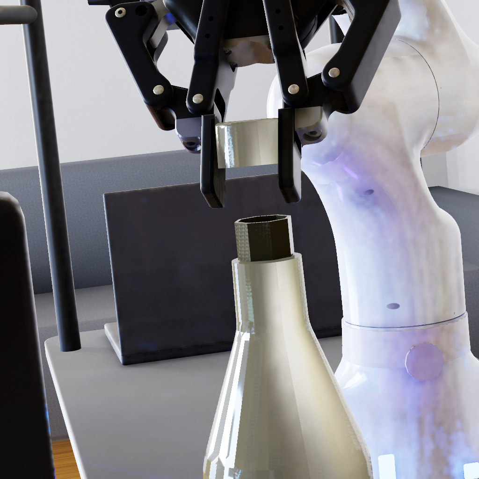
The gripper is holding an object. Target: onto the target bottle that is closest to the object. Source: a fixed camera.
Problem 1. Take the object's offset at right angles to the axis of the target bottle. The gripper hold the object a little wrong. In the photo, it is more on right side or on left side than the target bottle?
Left side

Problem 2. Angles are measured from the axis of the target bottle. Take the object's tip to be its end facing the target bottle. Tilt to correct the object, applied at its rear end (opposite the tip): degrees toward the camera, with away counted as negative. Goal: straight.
4°

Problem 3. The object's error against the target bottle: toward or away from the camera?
Away

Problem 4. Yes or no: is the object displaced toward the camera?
No
